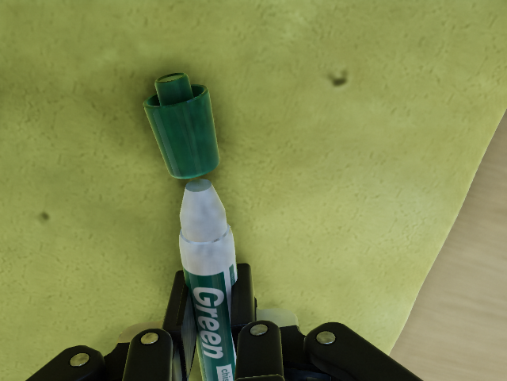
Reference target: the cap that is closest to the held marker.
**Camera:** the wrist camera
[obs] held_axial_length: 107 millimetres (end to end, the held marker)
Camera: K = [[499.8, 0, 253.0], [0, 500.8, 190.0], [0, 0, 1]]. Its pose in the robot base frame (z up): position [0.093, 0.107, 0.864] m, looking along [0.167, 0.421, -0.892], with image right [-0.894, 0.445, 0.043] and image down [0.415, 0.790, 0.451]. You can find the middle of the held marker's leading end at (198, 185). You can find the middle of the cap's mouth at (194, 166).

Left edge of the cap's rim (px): (171, 172)
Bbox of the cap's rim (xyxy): [171, 156, 218, 178]
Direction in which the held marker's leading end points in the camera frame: [-0.07, -0.86, -0.50]
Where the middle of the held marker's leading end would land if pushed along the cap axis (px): (194, 171)
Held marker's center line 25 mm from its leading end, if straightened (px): (216, 252)
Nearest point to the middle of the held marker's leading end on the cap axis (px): (198, 180)

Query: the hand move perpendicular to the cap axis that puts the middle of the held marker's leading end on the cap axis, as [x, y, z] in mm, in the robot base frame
[0.3, -0.1, -3.5]

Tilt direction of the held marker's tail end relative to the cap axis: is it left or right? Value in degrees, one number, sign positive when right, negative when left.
-6

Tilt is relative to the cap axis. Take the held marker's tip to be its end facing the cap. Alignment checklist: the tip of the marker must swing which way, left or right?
left

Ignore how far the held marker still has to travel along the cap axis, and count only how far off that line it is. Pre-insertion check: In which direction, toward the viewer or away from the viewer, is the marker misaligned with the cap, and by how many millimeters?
Toward the viewer, 3.5 mm

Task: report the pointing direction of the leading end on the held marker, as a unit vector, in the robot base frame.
[-0.38, -0.92, 0.05]

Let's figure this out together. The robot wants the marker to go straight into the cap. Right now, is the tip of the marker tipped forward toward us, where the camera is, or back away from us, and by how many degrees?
Forward toward us, 4 degrees.

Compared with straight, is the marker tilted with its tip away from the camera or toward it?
It's tilted with its tip toward the camera.

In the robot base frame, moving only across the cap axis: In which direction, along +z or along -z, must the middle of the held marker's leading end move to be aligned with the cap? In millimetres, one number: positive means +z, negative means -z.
-3.5
